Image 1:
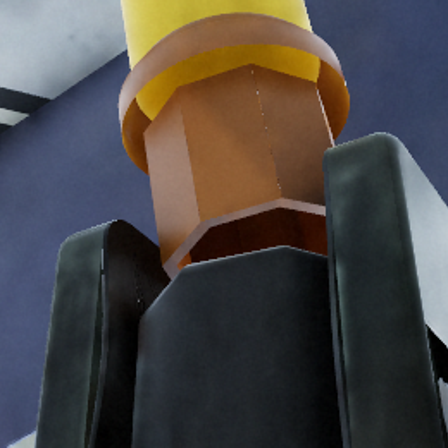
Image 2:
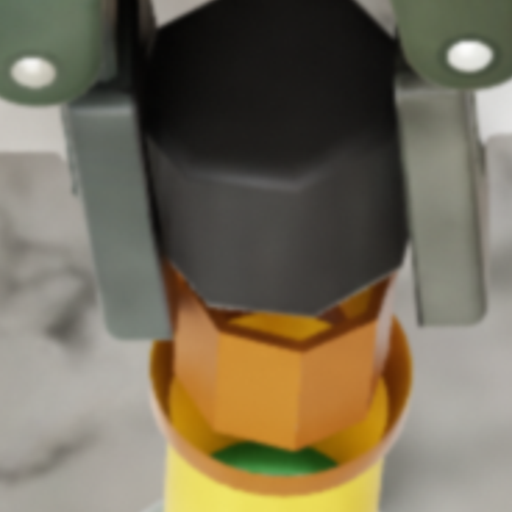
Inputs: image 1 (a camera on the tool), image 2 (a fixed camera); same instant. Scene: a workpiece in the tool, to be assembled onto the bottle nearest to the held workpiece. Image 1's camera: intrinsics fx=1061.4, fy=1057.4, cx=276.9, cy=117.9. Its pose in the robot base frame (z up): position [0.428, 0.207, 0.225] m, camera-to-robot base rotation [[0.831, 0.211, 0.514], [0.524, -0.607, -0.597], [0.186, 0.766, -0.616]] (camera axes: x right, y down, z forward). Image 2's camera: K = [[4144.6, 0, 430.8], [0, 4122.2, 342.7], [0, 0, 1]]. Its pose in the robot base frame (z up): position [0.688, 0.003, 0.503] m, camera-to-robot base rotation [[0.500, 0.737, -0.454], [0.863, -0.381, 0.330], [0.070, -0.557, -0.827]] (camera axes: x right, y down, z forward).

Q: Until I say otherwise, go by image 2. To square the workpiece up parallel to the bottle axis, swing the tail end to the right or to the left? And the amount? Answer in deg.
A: right, 7.4°
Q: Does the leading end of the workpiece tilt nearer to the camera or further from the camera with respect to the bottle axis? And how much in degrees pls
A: nearer, 4.4°
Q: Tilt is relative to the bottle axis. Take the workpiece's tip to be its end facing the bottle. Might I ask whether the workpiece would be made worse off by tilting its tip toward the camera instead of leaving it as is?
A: Yes
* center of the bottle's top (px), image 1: x=266, y=258
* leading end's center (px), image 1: x=272, y=309
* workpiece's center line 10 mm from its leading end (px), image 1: x=276, y=401
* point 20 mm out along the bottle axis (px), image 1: x=303, y=436
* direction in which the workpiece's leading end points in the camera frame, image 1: [-0.04, -0.77, 0.64]
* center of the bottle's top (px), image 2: x=289, y=261
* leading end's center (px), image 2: x=288, y=222
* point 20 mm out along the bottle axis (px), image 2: x=297, y=141
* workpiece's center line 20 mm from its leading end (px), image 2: x=270, y=85
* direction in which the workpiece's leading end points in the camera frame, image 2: [0.06, 0.62, 0.78]
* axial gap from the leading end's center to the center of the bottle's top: 6.2 mm
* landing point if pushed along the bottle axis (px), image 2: x=285, y=258
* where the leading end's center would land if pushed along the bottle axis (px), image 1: x=261, y=258
